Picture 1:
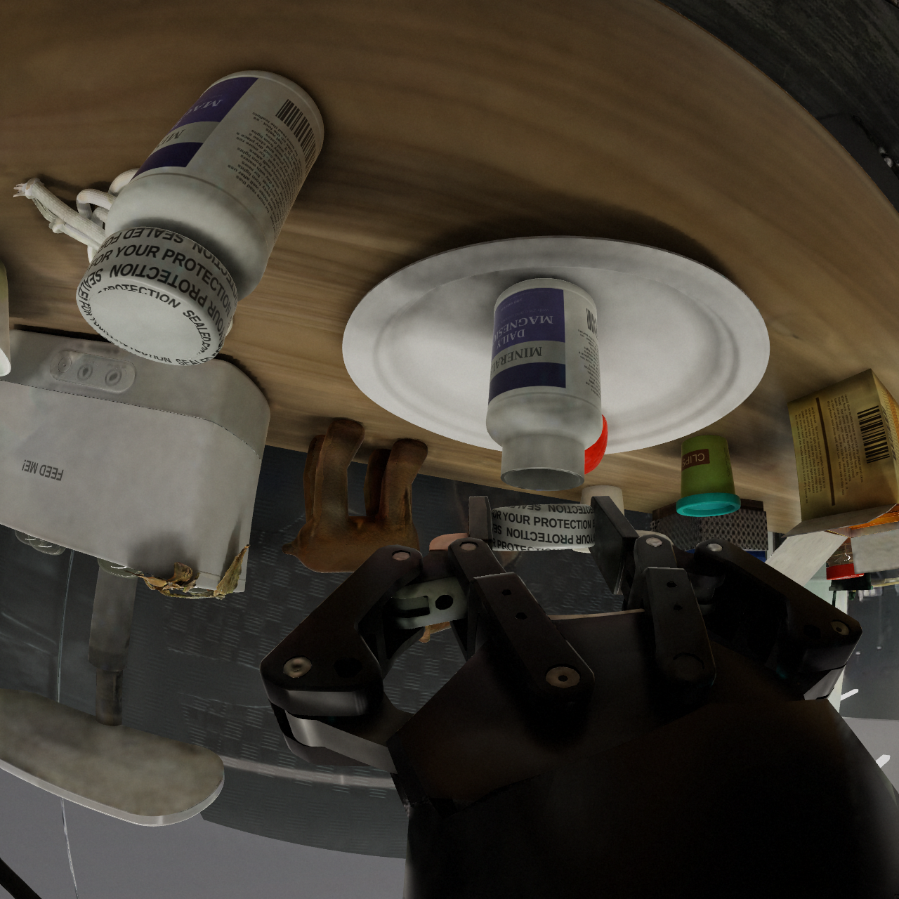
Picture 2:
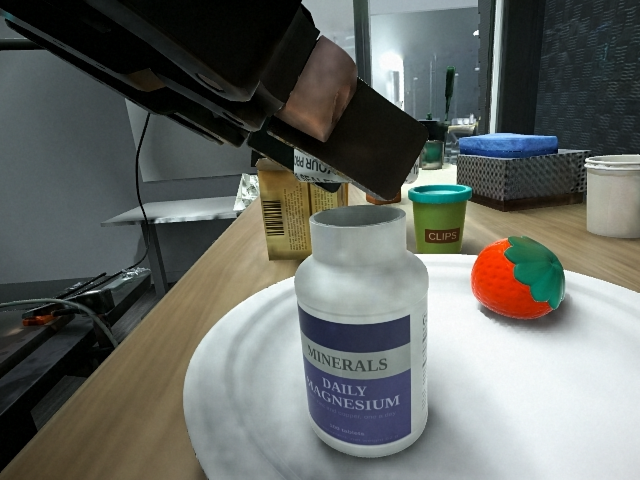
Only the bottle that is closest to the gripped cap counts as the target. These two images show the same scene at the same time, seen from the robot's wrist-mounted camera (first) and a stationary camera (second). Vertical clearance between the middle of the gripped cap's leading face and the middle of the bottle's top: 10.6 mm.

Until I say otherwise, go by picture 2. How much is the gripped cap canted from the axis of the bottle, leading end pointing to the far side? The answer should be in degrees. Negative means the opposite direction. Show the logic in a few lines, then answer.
If it were straight, the gripped cap would be seen about 82° from end-on
It's seen about 91° from end-on
Its rear end leans 91 - 82 = 9° to the far side, so its leading end points to the near side
So: -9
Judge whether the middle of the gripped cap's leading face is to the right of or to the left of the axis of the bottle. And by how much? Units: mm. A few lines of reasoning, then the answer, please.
Leading end at (355, 182), bottle at (356, 214)
Gap along the axis ≈ 10.6 mm
Pushed straight on, it lands at (356, 214)
Its miss has a component of 0.1 px left
Scale that way ≈ 3.01 px/mm
Offset = 0.1 / 3.01 = 0.0 mm
So: 0.0 mm
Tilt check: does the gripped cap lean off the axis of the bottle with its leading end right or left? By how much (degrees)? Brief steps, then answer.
Leading end at (355, 182)
10 mm back along its center line: (356, 151)
If it were straight, that would be at (353, 151)
The difference has a component of 2.6 px right
At about 3.15 px/mm, that's 2.6 / 3.15 = 0.8 mm
Its rear end leans asin(0.8 / 10) = 5° that way, so its leading end points left
So: Left, 5 degrees
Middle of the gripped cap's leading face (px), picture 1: (540, 507)
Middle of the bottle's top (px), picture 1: (542, 480)
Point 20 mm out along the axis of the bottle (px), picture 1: (539, 532)
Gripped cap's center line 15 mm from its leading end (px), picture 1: (541, 548)
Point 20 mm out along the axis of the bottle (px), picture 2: (353, 153)
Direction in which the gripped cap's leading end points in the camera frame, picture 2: [-0.02, 0.99, 0.15]
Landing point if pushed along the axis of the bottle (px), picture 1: (542, 480)
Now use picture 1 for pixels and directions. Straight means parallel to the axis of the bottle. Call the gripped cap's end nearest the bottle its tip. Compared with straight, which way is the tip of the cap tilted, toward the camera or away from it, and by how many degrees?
Toward the camera, 9°
